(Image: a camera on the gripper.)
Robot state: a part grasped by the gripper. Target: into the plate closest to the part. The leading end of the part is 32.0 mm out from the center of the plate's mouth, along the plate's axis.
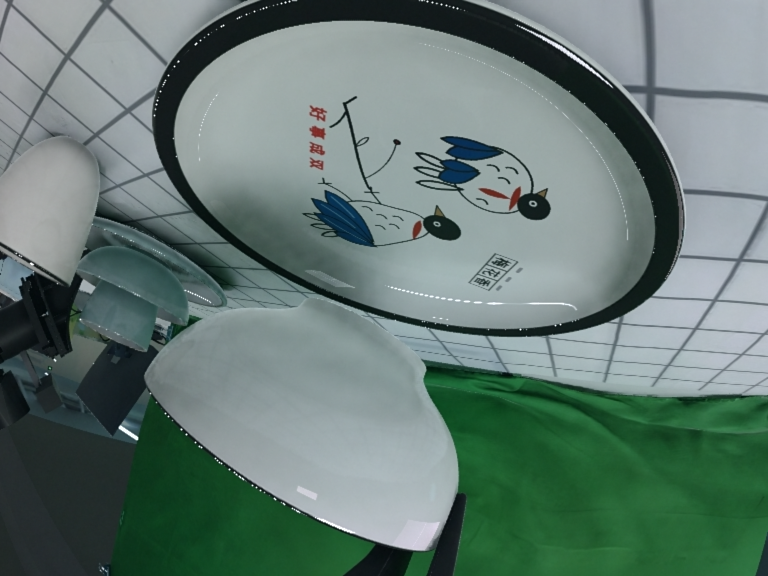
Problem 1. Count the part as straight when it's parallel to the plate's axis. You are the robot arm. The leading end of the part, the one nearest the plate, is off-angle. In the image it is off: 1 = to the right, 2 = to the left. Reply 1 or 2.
1
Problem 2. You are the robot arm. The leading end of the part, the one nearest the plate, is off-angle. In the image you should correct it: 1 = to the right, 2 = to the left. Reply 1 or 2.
2
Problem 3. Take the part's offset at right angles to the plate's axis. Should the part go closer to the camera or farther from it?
Closer
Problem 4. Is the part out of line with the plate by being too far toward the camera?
No
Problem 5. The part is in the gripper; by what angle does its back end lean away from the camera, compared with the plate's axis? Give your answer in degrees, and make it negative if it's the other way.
-1.2
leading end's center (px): (364, 337)
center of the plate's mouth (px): (395, 246)
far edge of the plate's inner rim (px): (374, 312)
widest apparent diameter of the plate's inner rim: 513 px
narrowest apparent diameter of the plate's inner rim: 294 px
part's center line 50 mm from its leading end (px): (292, 457)
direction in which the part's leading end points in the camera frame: [0.48, -0.80, 0.35]
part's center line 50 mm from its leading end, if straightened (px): (323, 470)
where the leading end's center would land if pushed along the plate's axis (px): (388, 259)
